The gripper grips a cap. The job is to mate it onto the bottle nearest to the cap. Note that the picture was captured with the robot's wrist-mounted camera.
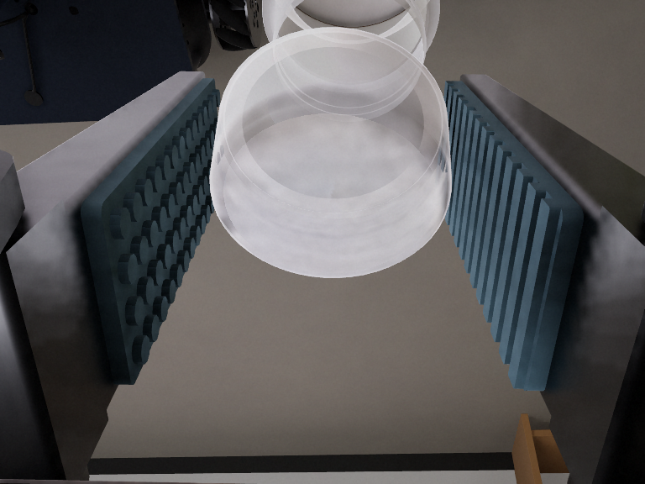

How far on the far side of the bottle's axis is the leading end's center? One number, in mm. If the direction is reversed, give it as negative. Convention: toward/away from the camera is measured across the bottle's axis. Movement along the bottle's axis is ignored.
1
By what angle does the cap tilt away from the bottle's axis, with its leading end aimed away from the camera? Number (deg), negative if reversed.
1
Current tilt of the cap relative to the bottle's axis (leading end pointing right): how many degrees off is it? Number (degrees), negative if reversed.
0
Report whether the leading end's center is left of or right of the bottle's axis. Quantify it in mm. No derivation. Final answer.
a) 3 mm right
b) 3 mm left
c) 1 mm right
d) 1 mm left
b
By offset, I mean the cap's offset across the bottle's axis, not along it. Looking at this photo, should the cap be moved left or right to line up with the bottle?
It should be moved right.
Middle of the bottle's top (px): [348, 53]
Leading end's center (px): [332, 131]
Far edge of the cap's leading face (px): [330, 213]
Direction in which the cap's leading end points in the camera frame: [0.04, -0.72, 0.69]
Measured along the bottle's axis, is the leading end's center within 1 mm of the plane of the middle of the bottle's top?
No
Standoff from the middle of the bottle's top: 27 mm
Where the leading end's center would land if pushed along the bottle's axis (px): [336, 55]
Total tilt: 1°
